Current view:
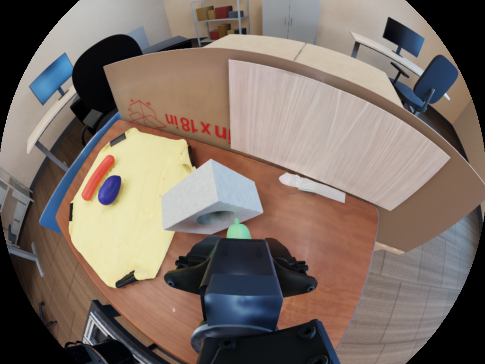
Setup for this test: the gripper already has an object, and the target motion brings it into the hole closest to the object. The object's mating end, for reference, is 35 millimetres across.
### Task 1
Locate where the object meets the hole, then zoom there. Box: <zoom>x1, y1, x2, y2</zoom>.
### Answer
<zoom>170, 150, 300, 280</zoom>
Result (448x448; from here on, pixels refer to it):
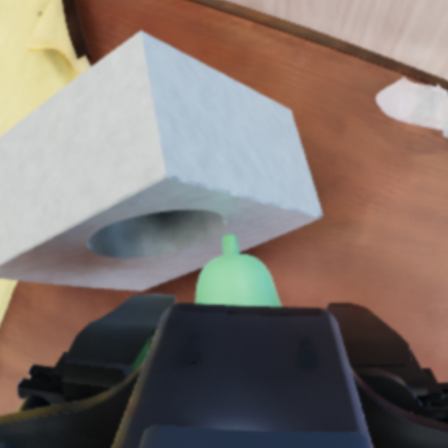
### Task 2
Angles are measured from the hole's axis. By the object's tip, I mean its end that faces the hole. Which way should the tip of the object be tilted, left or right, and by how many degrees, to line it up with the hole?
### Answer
Left, 7 degrees
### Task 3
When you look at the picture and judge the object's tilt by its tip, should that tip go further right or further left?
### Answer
The tip should go further left.
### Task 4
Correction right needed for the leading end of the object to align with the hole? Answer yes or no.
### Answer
no
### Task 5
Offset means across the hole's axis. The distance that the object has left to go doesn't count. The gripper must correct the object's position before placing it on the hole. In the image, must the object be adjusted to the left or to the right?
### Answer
To the left
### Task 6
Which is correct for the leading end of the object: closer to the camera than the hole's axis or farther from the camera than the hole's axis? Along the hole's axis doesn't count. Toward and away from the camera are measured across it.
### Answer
closer
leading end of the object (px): (229, 235)
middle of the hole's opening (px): (157, 236)
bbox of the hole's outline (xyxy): [87, 209, 226, 258]
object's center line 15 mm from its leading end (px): (234, 287)
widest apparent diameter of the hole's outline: 141 px
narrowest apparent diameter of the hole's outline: 43 px
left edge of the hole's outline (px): (88, 249)
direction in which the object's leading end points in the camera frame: [-0.11, -0.86, 0.50]
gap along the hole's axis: 4.7 mm
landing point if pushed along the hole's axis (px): (225, 220)
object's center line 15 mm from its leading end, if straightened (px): (241, 286)
